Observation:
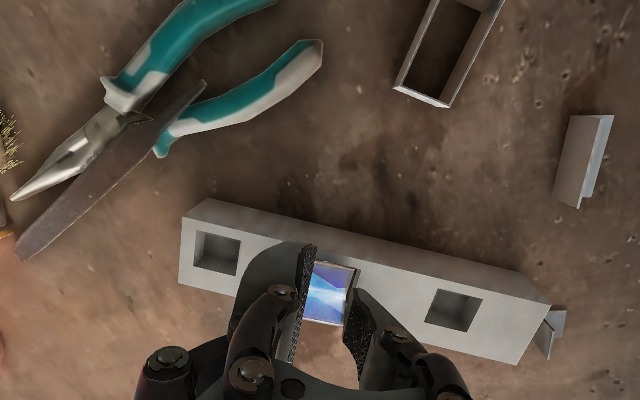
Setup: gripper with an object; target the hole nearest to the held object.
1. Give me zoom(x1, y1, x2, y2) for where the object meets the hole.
zoom(270, 200, 400, 330)
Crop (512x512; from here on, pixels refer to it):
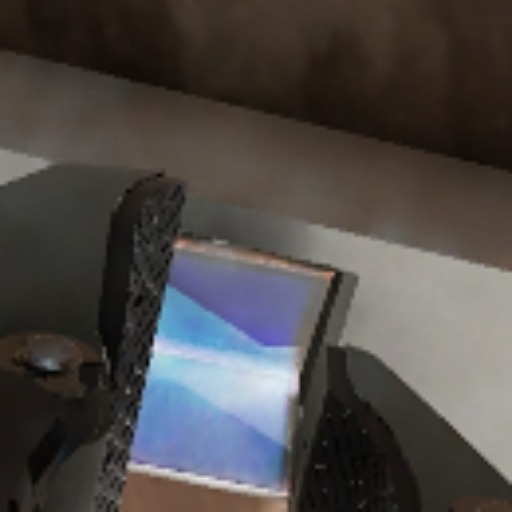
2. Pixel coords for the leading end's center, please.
(231, 307)
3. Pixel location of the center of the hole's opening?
(251, 323)
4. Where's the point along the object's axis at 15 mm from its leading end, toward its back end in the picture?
(224, 400)
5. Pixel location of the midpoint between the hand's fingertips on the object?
(216, 366)
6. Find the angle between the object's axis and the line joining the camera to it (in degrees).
43°
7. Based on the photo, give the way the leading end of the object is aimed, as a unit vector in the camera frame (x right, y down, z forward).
[0.08, -0.48, 0.87]
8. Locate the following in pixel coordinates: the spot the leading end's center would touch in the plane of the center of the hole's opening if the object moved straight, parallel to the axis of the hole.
(235, 272)
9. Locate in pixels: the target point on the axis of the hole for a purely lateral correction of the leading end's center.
(249, 360)
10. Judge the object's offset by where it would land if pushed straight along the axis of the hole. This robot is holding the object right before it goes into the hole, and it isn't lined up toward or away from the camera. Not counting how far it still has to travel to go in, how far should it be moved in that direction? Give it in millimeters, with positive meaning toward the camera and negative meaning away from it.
-7.5 mm
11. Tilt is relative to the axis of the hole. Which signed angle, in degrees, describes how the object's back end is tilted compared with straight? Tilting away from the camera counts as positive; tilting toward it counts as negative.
+10°
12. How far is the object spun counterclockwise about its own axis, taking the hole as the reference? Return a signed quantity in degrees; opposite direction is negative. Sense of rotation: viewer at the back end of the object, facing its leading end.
1
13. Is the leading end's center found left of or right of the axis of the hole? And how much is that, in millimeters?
left, 2.8 mm
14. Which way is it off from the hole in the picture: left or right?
Left
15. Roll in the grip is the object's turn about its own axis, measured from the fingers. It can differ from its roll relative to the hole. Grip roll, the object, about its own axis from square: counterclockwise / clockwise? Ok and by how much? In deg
0°
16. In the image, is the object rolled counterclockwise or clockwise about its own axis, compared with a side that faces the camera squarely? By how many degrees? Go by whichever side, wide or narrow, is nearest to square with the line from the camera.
clockwise, 9°
